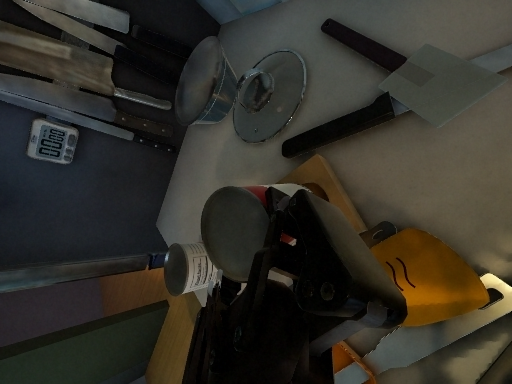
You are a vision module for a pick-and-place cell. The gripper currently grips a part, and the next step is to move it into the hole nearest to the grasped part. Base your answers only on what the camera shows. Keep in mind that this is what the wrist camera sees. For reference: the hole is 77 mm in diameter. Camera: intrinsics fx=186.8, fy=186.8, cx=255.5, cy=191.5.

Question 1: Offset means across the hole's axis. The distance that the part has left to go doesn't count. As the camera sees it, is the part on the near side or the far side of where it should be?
the far side
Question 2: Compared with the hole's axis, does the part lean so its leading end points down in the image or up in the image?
up
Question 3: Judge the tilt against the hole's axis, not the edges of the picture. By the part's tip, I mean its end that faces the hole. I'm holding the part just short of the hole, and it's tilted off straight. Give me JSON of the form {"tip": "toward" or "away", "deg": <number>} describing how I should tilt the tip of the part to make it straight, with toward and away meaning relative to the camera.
{"tip": "toward", "deg": 8}
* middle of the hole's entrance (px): (300, 209)
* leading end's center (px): (291, 212)
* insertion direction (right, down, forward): [0.67, 0.13, 0.73]
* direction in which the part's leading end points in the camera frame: [0.57, -0.07, 0.82]
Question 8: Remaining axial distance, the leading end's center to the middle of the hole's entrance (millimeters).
Can't tell exactly at this size: roughly 0 to 19 mm. A closer look would help.
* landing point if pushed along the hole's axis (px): (296, 213)
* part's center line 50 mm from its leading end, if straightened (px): (266, 210)
